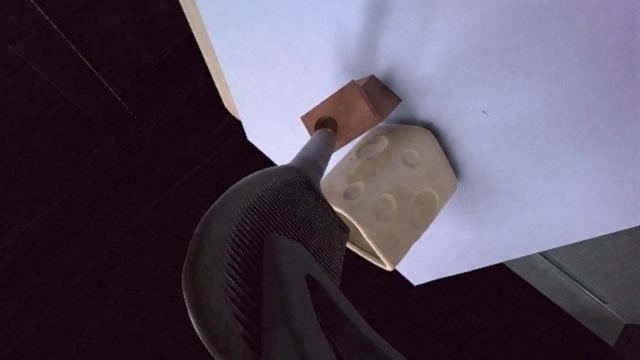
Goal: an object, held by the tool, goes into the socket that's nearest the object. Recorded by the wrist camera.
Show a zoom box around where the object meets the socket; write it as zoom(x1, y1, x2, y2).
zoom(260, 90, 380, 210)
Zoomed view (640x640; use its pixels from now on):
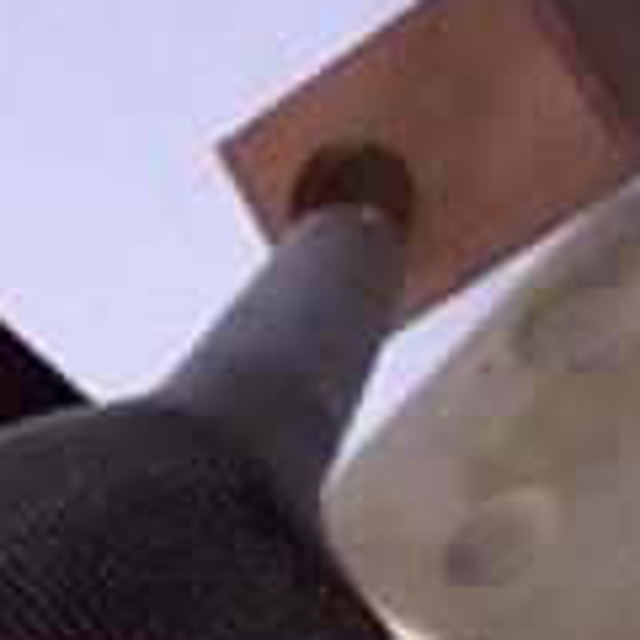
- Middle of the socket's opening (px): (352, 202)
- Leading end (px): (347, 263)
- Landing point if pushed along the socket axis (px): (378, 270)
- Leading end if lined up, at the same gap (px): (320, 192)
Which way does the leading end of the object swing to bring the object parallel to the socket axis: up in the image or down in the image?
Down
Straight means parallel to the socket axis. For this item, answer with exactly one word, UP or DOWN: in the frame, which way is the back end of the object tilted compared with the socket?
DOWN
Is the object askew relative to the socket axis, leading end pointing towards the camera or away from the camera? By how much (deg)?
16.9° away
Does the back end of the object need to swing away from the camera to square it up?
Yes
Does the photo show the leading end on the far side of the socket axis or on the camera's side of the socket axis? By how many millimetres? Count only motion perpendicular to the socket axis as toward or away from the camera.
7.0 mm to the camera's side
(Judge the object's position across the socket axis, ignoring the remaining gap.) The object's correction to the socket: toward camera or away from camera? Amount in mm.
Away from camera, 7.0 mm.
